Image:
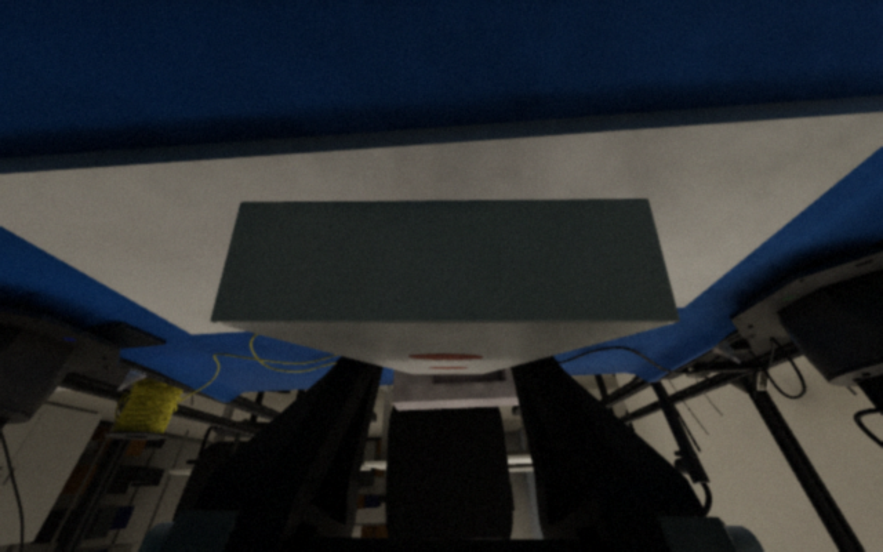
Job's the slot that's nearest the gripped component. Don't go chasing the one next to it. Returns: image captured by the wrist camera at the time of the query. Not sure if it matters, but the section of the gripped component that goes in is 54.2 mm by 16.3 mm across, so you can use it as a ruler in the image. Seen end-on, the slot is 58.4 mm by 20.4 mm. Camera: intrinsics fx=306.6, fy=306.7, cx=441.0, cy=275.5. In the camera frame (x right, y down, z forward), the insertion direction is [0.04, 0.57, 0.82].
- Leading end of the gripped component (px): [447, 363]
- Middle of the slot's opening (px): [467, 369]
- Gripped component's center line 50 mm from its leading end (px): [447, 358]
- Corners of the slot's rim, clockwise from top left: [431, 358], [502, 355], [506, 380], [431, 384]
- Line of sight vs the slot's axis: 18°
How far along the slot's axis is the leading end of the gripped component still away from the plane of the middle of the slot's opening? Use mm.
Hard to tell from this far: about 0 to 20 mm. A closer look would settle it.
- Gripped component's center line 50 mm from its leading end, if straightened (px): [445, 338]
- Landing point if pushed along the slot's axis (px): [447, 365]
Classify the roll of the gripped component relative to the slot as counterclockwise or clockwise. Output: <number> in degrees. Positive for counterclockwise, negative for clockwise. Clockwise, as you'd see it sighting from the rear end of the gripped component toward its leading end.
-2
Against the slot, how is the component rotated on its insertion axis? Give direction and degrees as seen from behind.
Clockwise 2°
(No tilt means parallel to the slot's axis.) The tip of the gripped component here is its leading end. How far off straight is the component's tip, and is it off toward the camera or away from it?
15°, away from the camera
